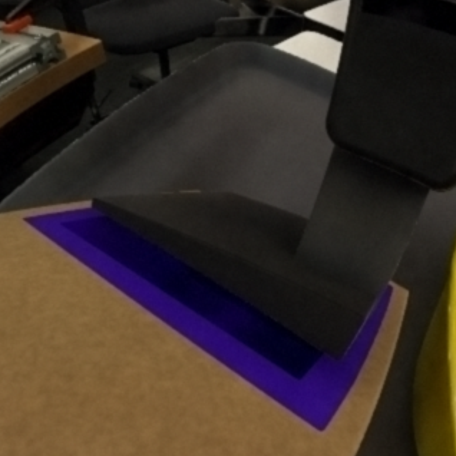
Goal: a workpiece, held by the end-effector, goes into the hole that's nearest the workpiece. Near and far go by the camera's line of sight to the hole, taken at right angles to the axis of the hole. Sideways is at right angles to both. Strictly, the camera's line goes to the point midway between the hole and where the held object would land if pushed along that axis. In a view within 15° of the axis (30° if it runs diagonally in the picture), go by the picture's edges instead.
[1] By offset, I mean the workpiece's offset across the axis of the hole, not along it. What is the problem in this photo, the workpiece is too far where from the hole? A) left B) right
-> B

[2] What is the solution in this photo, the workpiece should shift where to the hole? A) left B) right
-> A

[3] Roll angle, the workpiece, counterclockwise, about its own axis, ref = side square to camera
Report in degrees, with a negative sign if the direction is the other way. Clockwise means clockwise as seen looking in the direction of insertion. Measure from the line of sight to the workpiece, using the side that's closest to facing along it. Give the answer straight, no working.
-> -22

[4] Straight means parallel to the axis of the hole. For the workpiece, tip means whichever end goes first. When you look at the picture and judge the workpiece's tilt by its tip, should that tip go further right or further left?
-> The tip should go further right.

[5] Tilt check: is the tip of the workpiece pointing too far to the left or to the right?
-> left
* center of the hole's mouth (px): [235, 252]
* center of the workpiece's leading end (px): [262, 245]
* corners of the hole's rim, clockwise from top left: [58, 223], [206, 202], [372, 282], [302, 382]
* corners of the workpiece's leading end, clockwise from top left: [90, 206], [227, 197], [388, 281], [338, 364]
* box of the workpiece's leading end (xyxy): [90, 197, 388, 364]
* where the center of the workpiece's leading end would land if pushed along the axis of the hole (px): [257, 259]
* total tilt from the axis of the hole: 2 degrees
